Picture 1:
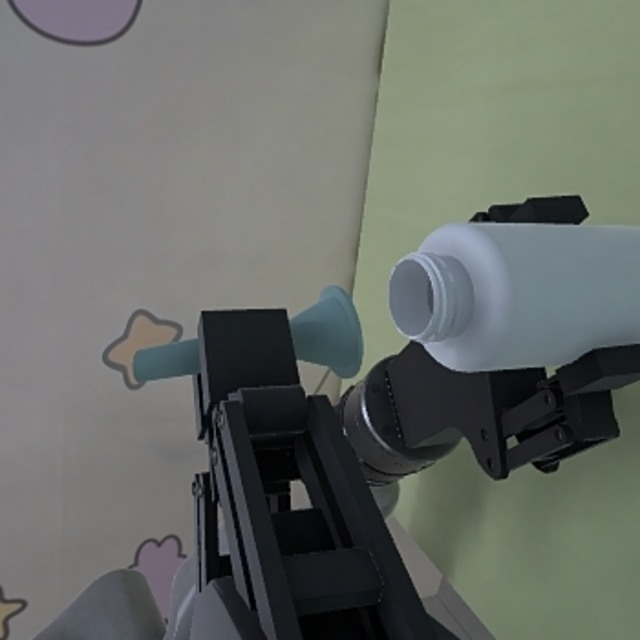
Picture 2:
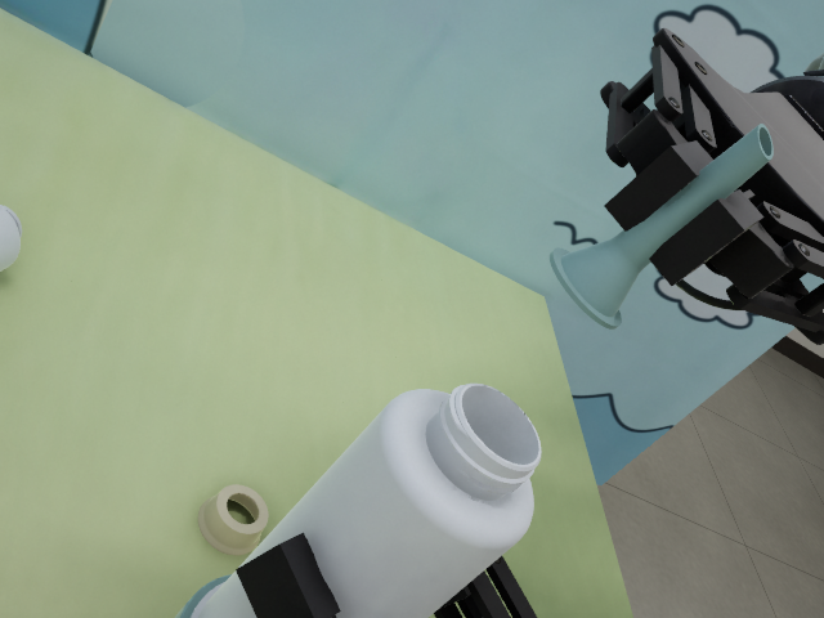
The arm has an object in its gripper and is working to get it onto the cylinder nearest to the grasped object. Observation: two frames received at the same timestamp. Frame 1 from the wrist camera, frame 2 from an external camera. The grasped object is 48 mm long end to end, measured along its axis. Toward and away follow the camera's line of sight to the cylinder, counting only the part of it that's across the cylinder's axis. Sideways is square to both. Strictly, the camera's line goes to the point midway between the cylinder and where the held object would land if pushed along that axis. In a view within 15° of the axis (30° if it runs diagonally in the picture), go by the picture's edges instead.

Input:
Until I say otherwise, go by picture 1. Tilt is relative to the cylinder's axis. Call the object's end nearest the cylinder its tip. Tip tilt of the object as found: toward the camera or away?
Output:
As found, the tip is tilted 3° toward the camera.
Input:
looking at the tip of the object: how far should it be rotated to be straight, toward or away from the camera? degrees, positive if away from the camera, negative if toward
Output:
+3°
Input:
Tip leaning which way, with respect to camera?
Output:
Toward the camera.
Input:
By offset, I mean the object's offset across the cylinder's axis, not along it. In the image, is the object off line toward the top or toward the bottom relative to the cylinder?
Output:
Toward the bottom
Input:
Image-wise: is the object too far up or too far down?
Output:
Too far down
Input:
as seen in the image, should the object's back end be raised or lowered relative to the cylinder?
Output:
it should be raised.
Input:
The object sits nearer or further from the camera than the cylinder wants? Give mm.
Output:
Nearer, 15 mm.
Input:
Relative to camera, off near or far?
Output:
Near
